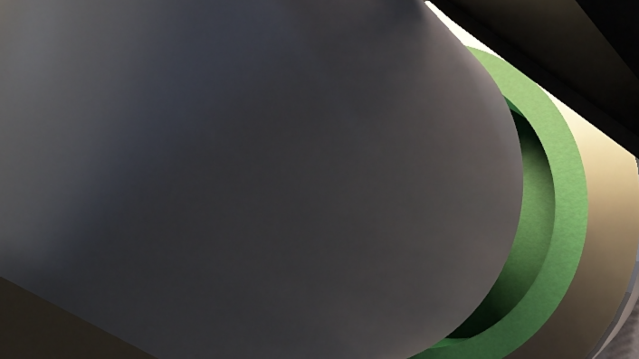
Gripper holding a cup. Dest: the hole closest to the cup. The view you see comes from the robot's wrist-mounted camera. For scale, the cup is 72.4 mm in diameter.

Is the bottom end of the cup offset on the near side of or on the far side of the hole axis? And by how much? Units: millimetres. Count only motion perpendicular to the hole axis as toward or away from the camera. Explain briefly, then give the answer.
Leading end at [342, 184], hole at [410, 204]
Gap along the axis ≈ 48.4 mm
Pushed straight in, it lands at [422, 205]
Its miss has a component of 12.1 px to the near side
Scale that way ≈ 3.52 px/mm
Offset = 12.1 / 3.52 = 3.4 mm
Answer: 3.4 mm to the near side
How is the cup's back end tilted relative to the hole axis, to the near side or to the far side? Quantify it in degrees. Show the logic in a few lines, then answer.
Leading end at [342, 184]
50 mm back along its center line: [187, 136]
If it were straight, that would be at [182, 140]
The difference has a component of 3.0 px to the near side
At about 5.66 px/mm, that's 3.0 / 5.66 = 0.5 mm
Its back end leans asin(0.5 / 50) = 1° that way, so its leading end points to the far side
Answer: 1 degree to the near side
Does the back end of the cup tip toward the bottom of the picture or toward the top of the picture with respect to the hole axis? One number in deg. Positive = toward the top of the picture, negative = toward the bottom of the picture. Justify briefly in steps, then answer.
Leading end at [342, 184]
50 mm back along its center line: [187, 136]
If it were straight, that would be at [182, 140]
The difference has a component of 5.4 px toward the top of the picture
At about 7.27 px/mm, that's 5.4 / 7.27 = 0.7 mm
Its back end leans asin(0.7 / 50) = 1° that way, so its leading end points toward the bottom of the picture
Answer: +1
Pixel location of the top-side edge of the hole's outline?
[446, 70]
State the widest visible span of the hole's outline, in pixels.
281
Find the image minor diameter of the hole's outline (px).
263
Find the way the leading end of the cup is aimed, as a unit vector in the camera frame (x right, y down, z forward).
[0.42, 0.16, 0.89]
